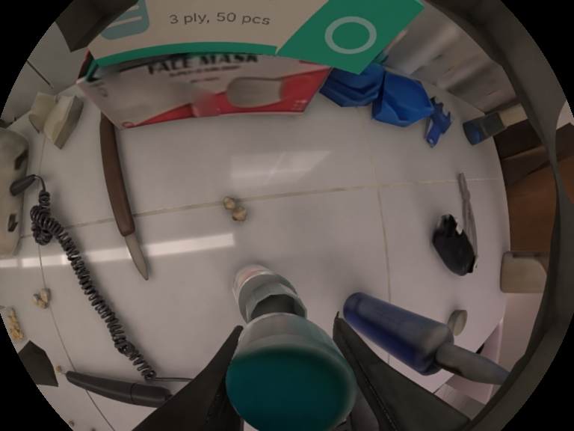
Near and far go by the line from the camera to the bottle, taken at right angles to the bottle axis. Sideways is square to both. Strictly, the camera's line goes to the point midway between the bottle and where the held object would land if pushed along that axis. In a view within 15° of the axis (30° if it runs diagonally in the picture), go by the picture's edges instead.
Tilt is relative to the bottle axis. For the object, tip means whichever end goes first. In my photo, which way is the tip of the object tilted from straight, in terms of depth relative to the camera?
Away from the camera
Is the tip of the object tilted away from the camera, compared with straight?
Yes
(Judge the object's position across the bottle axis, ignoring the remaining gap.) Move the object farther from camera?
No
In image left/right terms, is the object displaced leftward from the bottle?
Yes
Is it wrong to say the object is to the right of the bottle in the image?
Yes
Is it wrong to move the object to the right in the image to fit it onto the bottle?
No
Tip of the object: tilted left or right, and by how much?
Right by 12°
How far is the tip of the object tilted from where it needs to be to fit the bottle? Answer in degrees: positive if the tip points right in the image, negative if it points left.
+12°
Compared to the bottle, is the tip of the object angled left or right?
Right.
